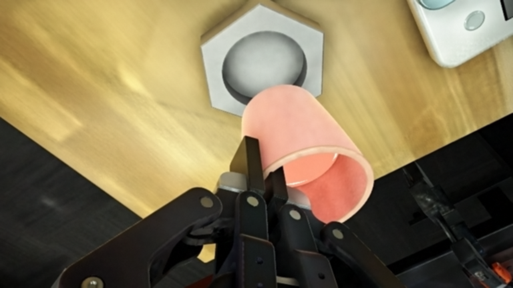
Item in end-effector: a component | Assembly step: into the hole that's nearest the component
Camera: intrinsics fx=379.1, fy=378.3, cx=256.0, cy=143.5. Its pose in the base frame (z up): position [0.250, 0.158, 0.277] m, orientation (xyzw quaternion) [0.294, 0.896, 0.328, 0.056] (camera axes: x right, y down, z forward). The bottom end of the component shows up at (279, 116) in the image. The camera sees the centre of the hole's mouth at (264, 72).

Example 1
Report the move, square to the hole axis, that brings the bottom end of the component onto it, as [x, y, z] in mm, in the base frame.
[-3.7, -16.1, 0.0]
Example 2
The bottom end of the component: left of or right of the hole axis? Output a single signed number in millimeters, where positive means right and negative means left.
+2.4
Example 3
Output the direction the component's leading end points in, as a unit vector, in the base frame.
[0.06, -0.08, -0.99]
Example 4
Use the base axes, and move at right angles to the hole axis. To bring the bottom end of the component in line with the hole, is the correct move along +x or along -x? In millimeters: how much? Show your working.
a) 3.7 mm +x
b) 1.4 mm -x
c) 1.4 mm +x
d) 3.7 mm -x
Move right ≈ -2.4 mm, along [-0.93, 0.36, 0.00]
Move farther from the camera ≈ -16.4 mm, along [0.36, 0.93, 0.00]
x: -2.4 × -0.93 + -16.4 × 0.36 = -3.7 mm
So: d
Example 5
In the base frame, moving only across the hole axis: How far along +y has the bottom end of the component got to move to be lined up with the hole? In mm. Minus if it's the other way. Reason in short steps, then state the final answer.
Move right ≈ -2.4 mm, along [-0.93, 0.36, 0.00]
Move farther from the camera ≈ -16.4 mm, along [0.36, 0.93, 0.00]
y: -2.4 × 0.36 + -16.4 × 0.93 = -16.1 mm
So: -16.1
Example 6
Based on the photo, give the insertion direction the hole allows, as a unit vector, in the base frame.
[0.00, 0.00, -1.00]
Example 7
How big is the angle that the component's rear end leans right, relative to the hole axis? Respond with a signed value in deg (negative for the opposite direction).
+5
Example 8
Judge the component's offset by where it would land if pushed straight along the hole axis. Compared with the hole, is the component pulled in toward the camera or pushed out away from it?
Pushed out
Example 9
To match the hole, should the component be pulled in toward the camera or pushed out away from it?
Pulled in
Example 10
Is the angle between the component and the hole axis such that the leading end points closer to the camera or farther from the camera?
closer
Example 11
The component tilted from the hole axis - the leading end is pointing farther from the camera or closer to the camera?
closer
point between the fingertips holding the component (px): (253, 157)
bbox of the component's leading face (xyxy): [241, 83, 316, 145]
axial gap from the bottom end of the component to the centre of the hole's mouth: 29.0 mm
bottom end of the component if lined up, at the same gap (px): (270, 95)
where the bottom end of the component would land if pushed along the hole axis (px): (273, 92)
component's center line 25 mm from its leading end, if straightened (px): (285, 141)
